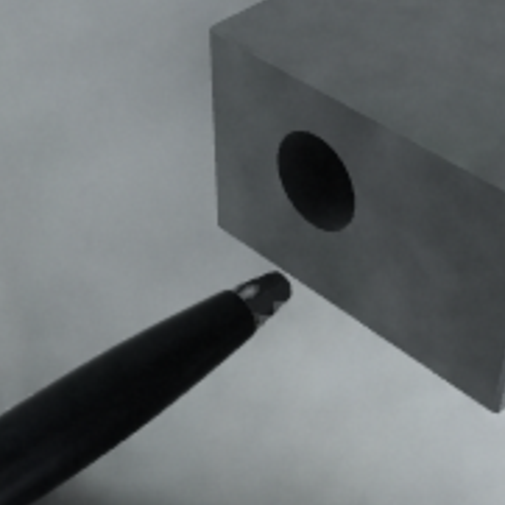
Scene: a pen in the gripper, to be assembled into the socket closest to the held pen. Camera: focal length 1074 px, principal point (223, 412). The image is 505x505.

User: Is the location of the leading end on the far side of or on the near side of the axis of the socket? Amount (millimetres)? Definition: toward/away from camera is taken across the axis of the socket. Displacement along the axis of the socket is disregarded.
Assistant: 0.6 mm to the near side

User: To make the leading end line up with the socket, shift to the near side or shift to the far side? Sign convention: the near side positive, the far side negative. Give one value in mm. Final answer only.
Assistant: -0.6

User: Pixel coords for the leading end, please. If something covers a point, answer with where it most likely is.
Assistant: (283, 283)

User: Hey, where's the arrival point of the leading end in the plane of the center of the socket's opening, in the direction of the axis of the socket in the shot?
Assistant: (352, 238)

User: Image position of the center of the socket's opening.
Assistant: (315, 182)

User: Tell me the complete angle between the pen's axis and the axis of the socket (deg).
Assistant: 1
